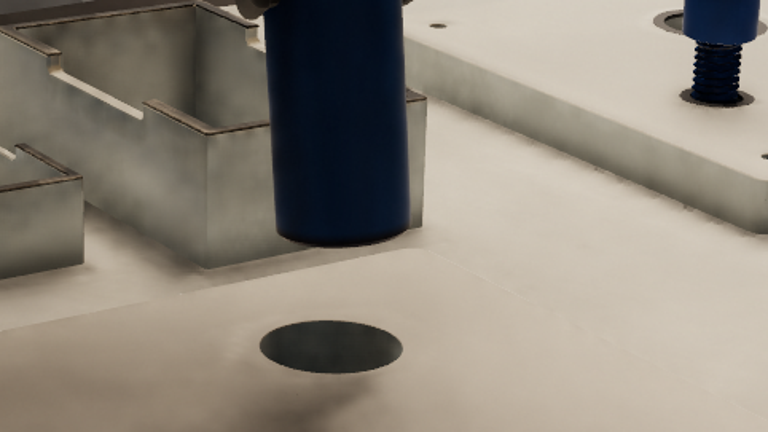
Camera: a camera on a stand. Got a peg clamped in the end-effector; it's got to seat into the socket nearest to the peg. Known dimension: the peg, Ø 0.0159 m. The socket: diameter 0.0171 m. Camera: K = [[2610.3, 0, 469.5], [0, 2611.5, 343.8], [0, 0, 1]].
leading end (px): [344, 230]
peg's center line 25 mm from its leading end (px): [333, 19]
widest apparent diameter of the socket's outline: 142 px
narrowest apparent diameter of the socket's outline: 53 px
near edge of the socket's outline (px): [330, 372]
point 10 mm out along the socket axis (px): [333, 268]
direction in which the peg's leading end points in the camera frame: [0.03, 0.95, 0.32]
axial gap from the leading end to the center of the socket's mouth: 16.6 mm
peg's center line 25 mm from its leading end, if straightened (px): [349, 22]
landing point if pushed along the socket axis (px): [340, 361]
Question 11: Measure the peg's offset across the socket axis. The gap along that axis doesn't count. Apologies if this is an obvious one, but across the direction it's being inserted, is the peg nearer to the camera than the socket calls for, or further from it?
nearer
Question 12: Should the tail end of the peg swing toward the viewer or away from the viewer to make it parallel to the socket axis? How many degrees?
toward, 3°
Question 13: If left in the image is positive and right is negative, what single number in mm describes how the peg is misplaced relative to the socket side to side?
-1.1 mm
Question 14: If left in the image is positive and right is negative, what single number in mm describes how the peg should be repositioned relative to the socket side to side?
+1.1 mm
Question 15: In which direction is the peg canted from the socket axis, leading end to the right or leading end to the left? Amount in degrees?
right, 4°
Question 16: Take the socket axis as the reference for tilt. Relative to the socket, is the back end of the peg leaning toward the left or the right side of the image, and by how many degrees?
Toward the left side, 4 degrees
